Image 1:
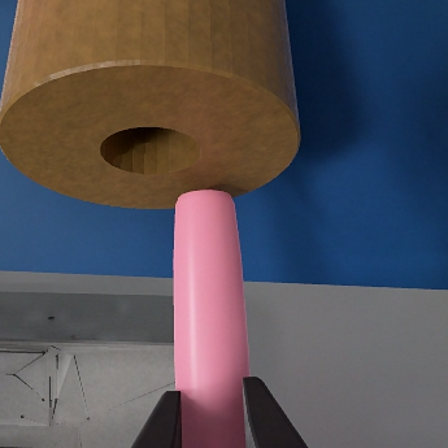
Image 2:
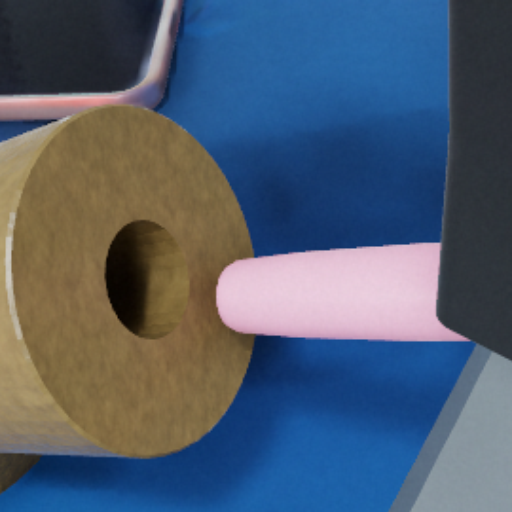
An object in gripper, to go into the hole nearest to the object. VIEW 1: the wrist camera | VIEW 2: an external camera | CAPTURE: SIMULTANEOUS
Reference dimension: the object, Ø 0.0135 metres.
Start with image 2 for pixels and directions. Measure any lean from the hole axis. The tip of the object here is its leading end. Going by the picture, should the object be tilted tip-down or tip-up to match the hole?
tip-down
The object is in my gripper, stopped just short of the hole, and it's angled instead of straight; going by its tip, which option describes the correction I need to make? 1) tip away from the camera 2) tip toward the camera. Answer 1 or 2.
1
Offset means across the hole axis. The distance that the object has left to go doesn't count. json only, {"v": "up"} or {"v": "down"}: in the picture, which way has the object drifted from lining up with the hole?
{"v": "down"}
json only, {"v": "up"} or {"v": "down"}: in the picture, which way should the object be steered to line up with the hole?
{"v": "up"}
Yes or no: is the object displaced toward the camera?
No
